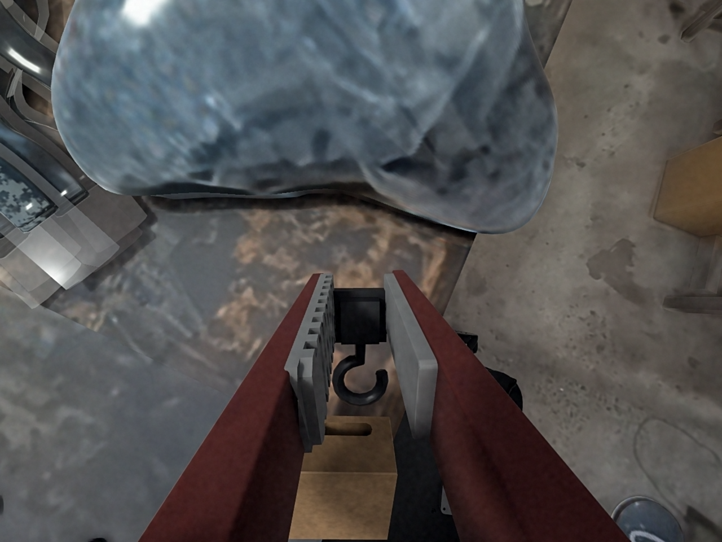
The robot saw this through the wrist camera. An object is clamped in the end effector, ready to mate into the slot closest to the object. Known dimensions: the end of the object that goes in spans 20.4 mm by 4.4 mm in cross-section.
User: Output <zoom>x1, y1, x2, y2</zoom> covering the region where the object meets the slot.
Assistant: <zoom>240, 260, 490, 510</zoom>
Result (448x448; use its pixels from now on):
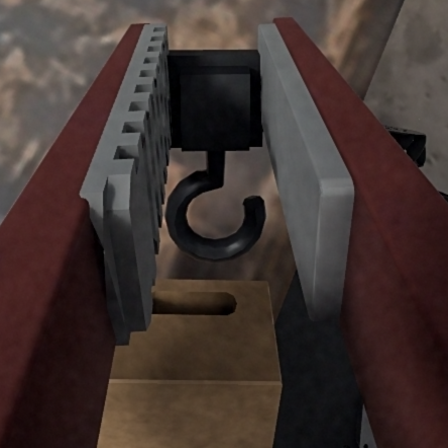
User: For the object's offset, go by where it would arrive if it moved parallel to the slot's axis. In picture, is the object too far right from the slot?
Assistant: Yes
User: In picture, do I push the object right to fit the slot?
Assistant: No
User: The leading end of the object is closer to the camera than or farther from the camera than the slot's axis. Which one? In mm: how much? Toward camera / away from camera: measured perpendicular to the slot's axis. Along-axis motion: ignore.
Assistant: closer, 3 mm
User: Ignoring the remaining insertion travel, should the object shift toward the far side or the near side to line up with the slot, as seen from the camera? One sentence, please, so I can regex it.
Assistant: It should shift toward the far side.
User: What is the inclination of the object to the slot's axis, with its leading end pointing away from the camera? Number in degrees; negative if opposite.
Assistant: -10
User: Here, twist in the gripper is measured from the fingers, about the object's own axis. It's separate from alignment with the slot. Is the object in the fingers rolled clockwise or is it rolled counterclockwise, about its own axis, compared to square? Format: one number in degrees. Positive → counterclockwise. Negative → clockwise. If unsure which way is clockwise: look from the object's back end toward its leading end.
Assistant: -1
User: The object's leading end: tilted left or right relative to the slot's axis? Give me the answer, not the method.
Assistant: right
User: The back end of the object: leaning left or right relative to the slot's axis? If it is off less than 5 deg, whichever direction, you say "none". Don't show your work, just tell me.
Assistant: none
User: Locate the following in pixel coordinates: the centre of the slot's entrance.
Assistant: (190, 302)
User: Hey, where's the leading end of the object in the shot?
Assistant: (215, 260)
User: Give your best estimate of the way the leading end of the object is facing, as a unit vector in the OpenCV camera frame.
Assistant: [0.00, 0.99, 0.17]
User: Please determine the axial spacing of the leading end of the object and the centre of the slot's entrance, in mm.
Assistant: 17 mm
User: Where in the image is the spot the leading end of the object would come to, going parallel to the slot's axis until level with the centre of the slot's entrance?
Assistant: (212, 317)
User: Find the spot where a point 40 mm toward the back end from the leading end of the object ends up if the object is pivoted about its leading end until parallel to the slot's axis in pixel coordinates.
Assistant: (224, 87)
